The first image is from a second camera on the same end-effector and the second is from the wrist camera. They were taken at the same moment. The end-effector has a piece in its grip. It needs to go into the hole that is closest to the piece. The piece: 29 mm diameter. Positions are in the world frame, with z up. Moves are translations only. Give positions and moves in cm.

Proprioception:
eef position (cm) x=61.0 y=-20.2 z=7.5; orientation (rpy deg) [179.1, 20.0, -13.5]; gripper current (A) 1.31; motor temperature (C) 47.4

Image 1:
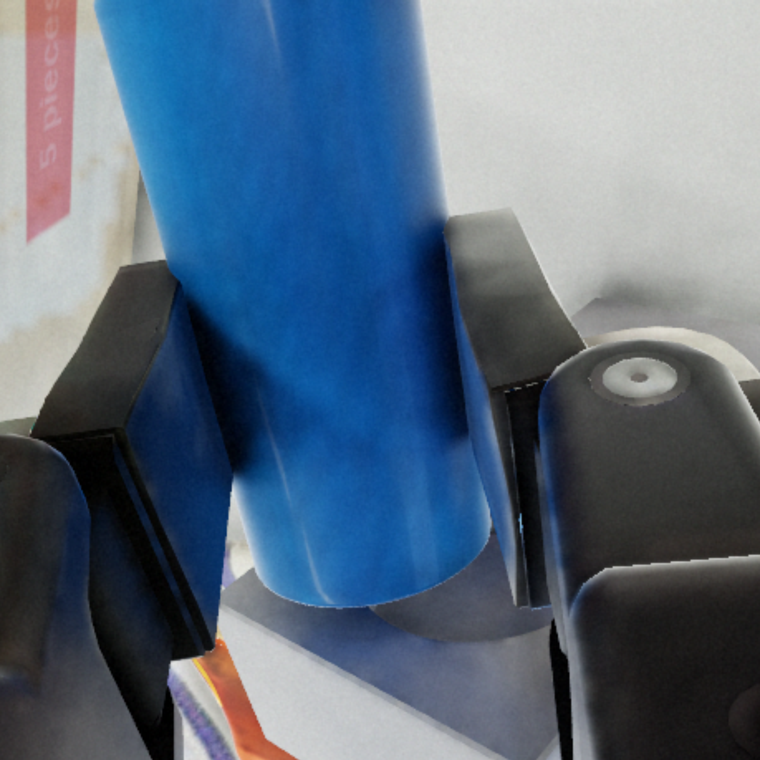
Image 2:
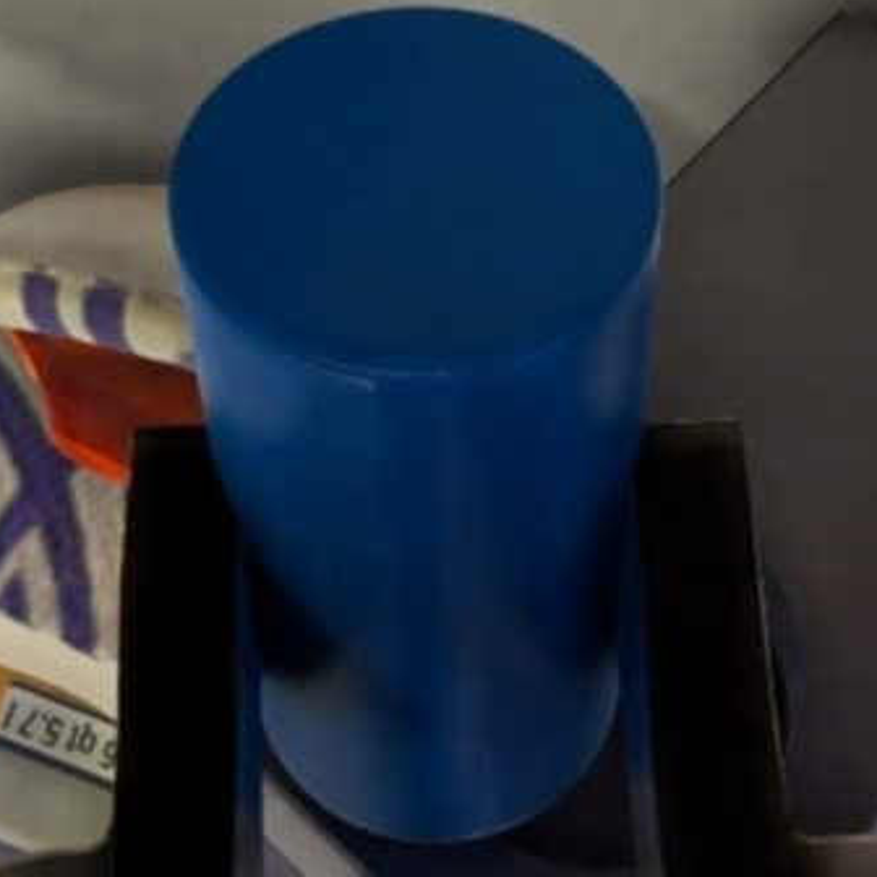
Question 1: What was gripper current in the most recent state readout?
1.31 A
